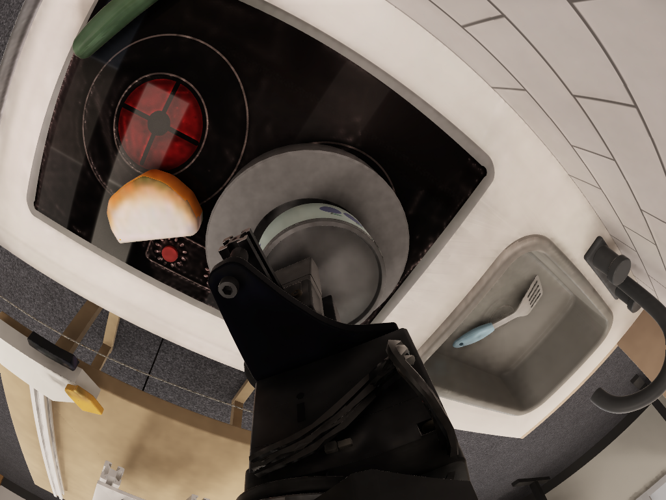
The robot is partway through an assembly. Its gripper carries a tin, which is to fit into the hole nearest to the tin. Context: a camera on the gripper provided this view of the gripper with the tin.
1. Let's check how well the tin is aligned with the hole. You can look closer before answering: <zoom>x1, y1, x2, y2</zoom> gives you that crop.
<zoom>170, 150, 380, 360</zoom>
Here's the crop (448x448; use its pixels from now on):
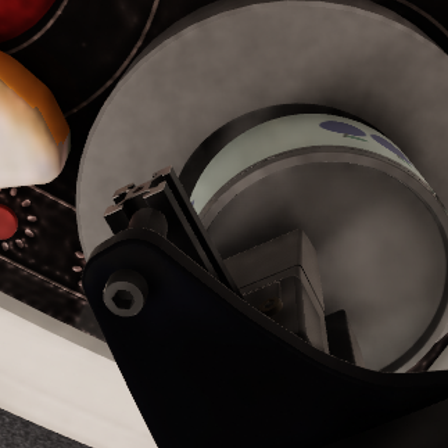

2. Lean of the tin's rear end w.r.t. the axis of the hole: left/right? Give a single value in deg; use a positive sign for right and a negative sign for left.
3

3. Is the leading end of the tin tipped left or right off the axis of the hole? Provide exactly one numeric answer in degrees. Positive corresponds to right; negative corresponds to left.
-3

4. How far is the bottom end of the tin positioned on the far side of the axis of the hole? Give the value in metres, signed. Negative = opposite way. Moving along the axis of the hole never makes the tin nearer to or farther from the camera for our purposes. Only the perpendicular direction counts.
0.0006

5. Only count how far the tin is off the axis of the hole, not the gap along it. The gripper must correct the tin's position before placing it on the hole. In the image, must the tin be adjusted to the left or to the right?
To the left

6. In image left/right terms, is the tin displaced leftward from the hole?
No

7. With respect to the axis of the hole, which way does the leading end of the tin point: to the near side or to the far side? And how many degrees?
4° to the far side

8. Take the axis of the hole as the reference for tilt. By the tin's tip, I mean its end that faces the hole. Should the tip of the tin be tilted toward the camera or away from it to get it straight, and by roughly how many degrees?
Toward the camera, 4°

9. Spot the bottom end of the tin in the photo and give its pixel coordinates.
(309, 234)

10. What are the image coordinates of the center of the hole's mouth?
(296, 225)

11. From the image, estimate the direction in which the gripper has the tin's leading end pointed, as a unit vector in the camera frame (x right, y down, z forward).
[-0.16, -0.37, 0.91]

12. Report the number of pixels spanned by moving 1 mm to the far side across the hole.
3.4

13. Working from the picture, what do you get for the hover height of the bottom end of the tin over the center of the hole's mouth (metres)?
0.0049

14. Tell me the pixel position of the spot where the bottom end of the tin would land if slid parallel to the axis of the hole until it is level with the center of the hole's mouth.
(307, 225)

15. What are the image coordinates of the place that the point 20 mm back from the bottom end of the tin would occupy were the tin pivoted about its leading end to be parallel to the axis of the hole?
(314, 274)
